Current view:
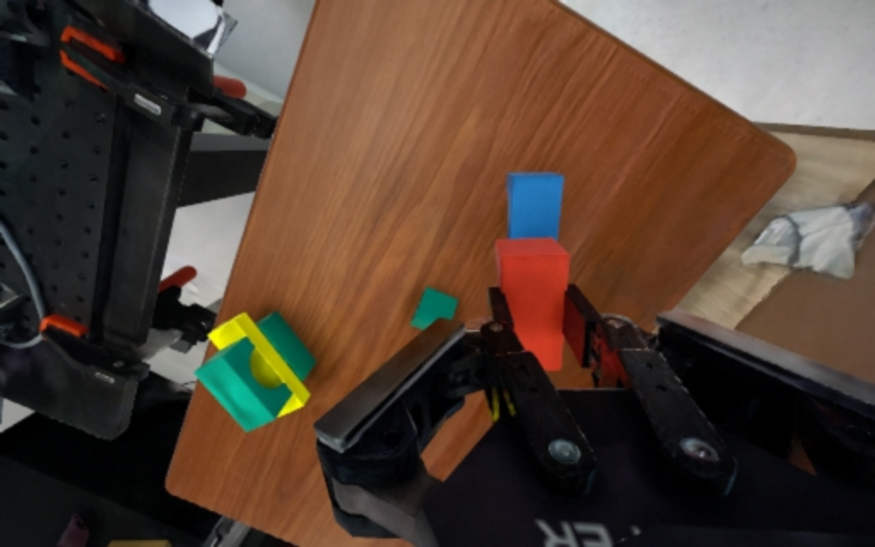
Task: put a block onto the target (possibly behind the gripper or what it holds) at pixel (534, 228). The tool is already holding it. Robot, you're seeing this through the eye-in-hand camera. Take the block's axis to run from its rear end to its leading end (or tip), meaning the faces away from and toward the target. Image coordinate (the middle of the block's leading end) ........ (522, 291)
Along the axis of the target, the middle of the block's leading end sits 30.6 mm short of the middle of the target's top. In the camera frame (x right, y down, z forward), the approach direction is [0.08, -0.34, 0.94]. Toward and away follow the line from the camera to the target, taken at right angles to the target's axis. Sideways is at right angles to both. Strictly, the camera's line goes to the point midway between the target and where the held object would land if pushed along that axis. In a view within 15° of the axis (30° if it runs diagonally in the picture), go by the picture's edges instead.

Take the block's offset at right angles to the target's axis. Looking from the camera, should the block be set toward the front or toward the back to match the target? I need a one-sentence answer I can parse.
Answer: It should be set toward the front.
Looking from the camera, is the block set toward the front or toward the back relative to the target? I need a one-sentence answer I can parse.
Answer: It is set toward the back.
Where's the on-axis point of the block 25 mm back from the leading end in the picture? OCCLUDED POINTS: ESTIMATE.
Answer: (531, 313)
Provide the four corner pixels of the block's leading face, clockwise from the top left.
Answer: (494, 238), (553, 236), (547, 339), (495, 340)
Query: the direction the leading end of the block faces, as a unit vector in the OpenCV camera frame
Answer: [0.06, -0.35, 0.93]
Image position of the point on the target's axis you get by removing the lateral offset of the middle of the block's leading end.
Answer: (545, 241)
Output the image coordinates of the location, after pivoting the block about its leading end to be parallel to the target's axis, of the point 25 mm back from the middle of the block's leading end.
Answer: (530, 312)
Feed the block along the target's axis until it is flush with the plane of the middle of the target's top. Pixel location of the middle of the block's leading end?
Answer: (514, 272)
